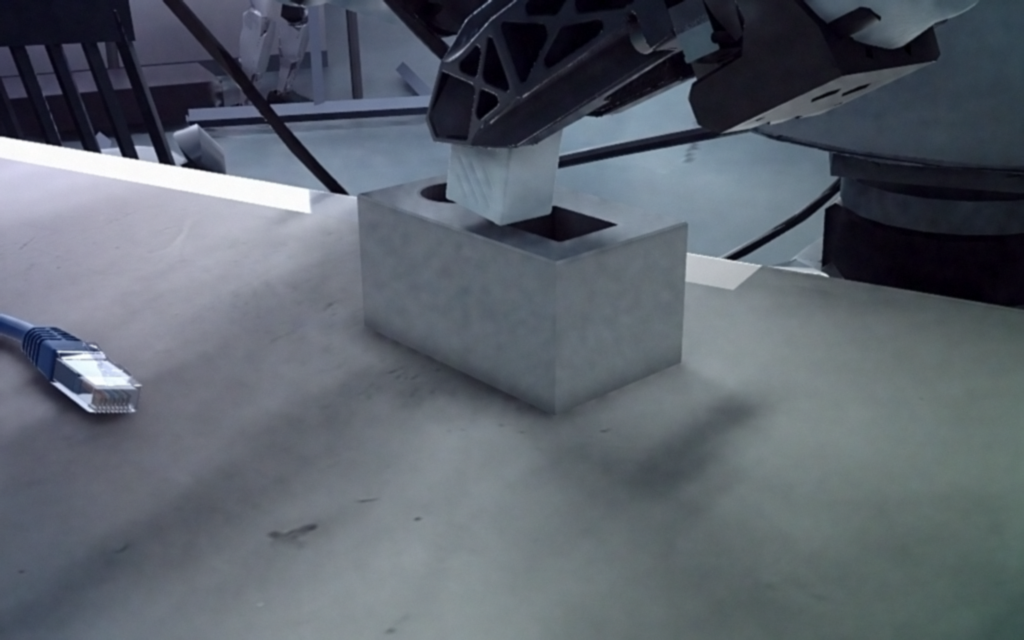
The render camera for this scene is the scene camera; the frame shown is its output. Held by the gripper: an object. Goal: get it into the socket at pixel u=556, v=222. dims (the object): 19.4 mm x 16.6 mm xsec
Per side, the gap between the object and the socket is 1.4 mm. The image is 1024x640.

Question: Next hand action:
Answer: Tilt the object's back end 7.3° left and 4.2° away from the camera, pivoting on its leading end. Shift the object 14 mm right. Then slide it straight in.
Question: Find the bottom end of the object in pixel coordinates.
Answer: (498, 206)
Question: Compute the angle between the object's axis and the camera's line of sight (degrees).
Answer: 69.4°
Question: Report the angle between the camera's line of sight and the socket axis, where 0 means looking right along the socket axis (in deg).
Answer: 72.8°
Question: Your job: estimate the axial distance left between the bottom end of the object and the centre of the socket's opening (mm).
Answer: 4 mm
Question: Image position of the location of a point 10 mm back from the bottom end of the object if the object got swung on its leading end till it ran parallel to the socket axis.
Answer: (497, 164)
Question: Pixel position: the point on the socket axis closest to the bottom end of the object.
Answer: (556, 205)
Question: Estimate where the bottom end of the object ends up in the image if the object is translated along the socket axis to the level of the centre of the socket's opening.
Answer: (498, 224)
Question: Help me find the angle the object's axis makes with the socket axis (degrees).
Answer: 8.4°
